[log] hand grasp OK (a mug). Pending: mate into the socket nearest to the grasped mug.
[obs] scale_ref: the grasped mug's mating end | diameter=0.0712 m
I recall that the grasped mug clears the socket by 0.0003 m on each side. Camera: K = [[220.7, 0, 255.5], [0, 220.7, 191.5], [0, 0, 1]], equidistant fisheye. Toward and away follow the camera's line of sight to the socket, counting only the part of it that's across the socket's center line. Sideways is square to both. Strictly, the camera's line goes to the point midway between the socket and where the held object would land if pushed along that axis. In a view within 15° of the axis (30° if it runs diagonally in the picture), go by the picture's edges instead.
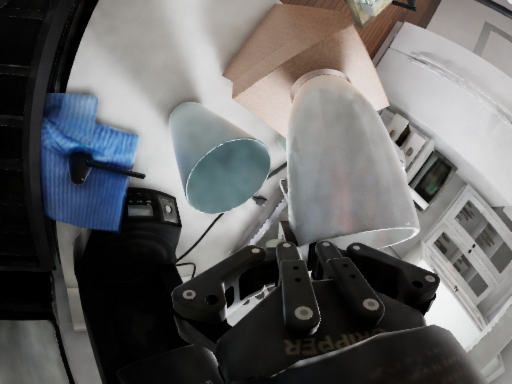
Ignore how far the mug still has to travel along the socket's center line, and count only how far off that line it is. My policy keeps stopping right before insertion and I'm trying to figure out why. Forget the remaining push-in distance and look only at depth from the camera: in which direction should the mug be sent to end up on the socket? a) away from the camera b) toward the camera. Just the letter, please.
a
